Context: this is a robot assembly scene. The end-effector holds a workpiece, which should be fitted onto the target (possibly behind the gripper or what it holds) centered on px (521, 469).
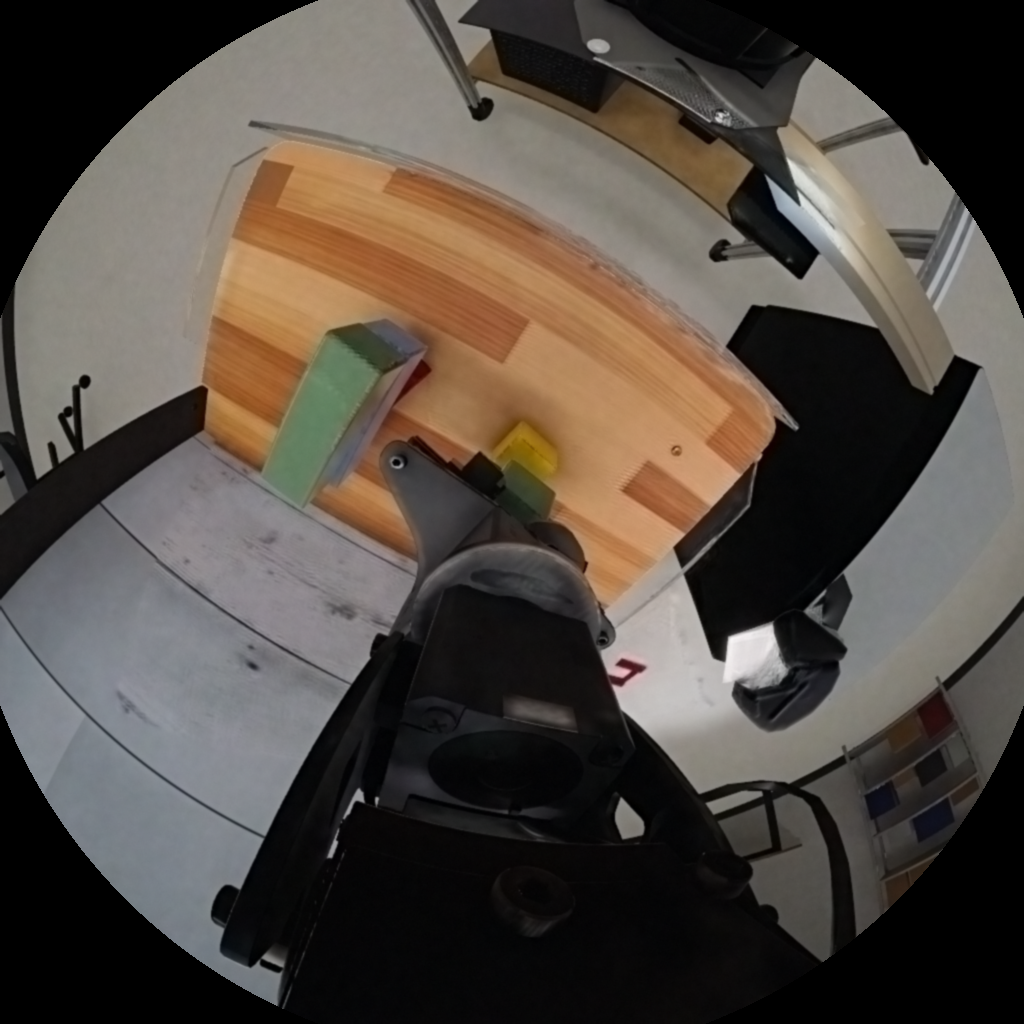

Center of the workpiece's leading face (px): (517,494)
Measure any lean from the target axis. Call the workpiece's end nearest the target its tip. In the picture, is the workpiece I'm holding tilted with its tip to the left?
No
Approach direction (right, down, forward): [0.10, -0.54, 0.84]
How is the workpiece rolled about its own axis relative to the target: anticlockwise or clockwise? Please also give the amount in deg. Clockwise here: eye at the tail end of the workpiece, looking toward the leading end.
Anticlockwise, 6°
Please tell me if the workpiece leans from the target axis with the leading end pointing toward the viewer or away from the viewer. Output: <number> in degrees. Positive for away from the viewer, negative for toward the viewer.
2
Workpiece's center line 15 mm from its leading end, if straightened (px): (514,510)
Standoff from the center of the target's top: 29.4 mm
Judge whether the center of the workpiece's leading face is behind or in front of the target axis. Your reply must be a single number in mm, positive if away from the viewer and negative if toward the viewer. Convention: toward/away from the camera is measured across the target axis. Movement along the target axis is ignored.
-0.3
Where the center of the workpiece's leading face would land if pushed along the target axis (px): (521,468)
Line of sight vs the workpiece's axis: 30°
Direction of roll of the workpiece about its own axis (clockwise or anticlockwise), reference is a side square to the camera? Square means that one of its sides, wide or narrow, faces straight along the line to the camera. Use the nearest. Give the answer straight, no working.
Clockwise
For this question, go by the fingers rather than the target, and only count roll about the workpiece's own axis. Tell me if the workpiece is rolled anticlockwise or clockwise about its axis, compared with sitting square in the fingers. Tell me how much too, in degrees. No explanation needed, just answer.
Anticlockwise, 5°
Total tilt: 9°
